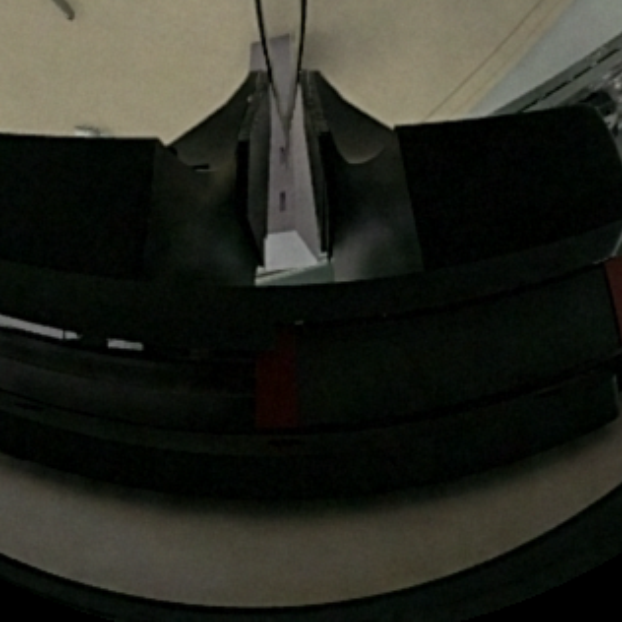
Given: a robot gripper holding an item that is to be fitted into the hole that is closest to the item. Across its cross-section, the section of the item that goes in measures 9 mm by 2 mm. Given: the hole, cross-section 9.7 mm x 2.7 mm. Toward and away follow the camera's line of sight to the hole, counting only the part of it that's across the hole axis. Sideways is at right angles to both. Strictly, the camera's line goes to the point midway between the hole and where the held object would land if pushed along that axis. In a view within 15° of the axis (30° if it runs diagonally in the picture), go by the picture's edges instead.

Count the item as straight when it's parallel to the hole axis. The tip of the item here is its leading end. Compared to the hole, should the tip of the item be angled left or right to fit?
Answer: Right.

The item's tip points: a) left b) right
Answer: a

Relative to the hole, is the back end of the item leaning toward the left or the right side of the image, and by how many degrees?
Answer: Toward the right side, 11 degrees

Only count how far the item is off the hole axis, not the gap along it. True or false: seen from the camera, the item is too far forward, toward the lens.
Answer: True

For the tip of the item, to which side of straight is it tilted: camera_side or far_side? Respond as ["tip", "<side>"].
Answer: ["tip", "far_side"]

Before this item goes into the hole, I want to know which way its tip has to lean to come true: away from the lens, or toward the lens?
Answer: Toward the lens
